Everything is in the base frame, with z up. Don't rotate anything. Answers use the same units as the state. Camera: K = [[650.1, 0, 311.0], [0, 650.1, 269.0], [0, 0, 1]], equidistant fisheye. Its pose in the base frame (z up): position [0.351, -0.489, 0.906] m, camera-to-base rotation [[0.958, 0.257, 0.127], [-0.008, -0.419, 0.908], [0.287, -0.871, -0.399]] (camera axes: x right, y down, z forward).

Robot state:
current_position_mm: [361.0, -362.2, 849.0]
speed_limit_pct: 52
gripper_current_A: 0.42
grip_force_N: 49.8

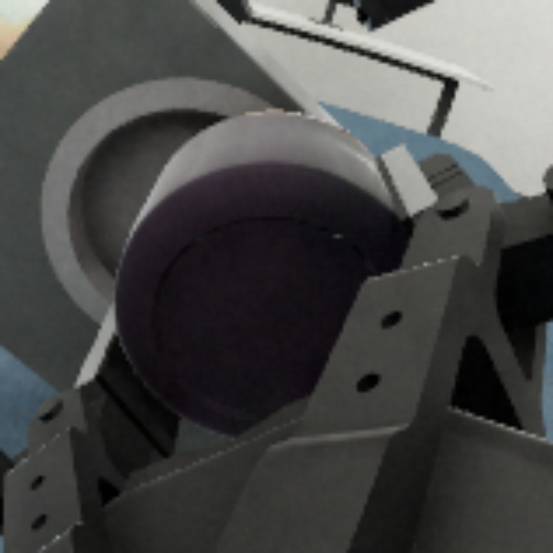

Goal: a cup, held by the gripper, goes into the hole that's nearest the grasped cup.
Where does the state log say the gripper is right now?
[361.0, -362.2, 849.0]
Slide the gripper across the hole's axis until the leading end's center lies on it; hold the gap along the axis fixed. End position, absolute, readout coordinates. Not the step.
[339.9, -362.7, 840.3]
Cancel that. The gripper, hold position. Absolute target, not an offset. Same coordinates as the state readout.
[361.0, -362.2, 849.0]
